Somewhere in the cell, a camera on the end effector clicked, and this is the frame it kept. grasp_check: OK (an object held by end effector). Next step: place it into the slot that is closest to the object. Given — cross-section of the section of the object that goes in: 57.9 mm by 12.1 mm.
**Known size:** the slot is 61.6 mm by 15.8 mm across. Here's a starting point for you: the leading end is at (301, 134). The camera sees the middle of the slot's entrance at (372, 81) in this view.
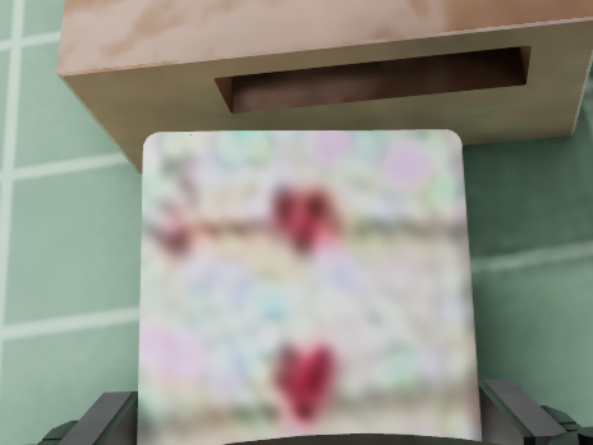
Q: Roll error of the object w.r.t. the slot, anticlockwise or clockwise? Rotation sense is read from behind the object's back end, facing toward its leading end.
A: Clockwise
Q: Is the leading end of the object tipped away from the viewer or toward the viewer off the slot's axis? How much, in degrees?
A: Toward, 14.9°
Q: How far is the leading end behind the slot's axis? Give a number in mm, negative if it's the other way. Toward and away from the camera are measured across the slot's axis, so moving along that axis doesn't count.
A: -5.4
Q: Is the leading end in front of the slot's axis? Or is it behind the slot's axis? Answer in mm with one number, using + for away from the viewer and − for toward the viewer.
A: -5.4
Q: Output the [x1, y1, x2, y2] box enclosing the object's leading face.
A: [145, 125, 456, 143]
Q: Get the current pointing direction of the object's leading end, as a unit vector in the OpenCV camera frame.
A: [-0.03, -0.97, 0.24]
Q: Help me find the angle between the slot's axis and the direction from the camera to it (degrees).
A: 61.3°
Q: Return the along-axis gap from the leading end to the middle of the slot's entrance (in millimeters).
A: 13.5 mm
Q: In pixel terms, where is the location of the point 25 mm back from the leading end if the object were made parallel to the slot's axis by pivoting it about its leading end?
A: (305, 264)
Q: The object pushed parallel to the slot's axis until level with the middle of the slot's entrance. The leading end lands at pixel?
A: (299, 72)
